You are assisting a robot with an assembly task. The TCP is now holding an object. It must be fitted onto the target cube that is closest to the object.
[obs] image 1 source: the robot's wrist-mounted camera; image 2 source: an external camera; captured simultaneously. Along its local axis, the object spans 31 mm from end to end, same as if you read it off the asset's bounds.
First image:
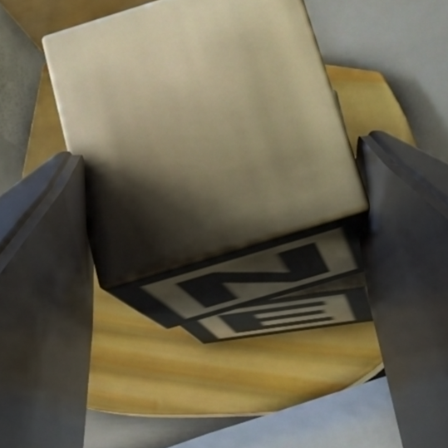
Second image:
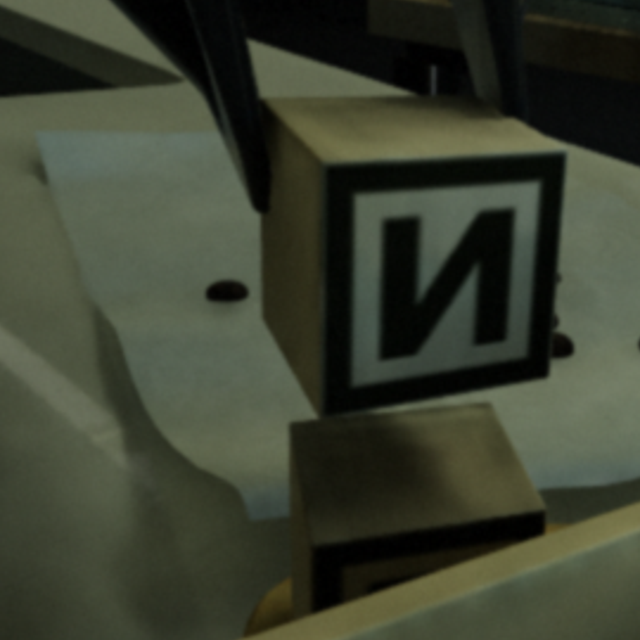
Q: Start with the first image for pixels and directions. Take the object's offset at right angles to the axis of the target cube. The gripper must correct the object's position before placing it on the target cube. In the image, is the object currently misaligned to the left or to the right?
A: To the right

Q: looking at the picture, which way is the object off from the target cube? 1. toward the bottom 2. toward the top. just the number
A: 1

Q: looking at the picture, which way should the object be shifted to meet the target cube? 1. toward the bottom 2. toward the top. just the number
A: 2

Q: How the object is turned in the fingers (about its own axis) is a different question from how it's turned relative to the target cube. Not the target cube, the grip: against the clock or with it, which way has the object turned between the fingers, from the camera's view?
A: against

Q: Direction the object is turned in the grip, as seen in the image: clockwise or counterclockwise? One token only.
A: counterclockwise

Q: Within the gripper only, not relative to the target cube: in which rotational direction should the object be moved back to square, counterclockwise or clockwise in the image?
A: Clockwise

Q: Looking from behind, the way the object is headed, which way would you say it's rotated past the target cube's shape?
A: Counterclockwise.

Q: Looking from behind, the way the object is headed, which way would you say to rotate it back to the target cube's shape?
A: Clockwise.
